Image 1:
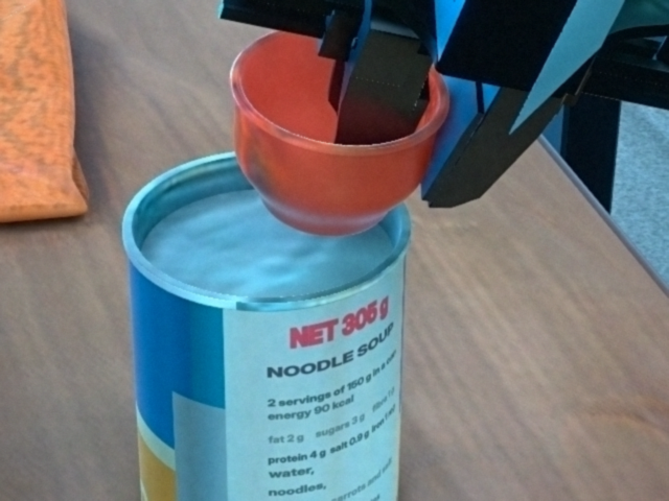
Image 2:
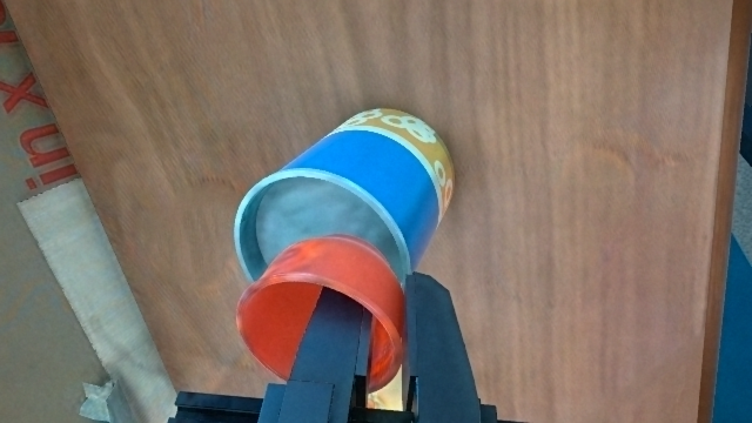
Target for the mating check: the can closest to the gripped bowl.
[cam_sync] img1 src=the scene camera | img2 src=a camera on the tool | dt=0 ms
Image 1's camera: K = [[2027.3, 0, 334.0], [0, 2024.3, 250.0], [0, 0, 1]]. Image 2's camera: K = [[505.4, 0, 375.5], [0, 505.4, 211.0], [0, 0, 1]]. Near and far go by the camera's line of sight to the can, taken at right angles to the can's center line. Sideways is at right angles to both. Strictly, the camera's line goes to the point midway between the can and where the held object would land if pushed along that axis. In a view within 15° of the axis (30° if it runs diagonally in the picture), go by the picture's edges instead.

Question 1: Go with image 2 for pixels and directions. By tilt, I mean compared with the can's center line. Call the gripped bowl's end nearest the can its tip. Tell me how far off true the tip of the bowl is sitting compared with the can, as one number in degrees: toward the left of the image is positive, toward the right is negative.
8.5°
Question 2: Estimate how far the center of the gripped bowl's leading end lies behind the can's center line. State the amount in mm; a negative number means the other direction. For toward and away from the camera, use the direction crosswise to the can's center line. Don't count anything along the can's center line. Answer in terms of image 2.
-9
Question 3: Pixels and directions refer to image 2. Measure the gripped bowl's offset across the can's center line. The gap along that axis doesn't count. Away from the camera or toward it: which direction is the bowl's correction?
Away from the camera.
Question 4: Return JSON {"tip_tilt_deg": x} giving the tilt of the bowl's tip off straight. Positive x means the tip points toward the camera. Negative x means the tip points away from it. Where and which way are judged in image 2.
{"tip_tilt_deg": 3.2}
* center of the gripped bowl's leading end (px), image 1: (323, 200)
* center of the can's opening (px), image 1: (266, 220)
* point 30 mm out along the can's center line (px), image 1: (265, 102)
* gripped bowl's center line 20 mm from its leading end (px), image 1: (334, 128)
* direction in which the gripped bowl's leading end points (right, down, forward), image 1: [-0.12, 0.77, 0.63]
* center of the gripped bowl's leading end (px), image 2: (348, 267)
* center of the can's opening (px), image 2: (316, 260)
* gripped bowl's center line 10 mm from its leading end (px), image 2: (339, 288)
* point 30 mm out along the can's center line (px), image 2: (272, 313)
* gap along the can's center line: 3 mm
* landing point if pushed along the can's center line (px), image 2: (352, 262)
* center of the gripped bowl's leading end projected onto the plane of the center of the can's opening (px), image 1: (323, 213)
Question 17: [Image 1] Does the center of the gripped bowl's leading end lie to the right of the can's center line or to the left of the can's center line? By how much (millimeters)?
right, 13 mm
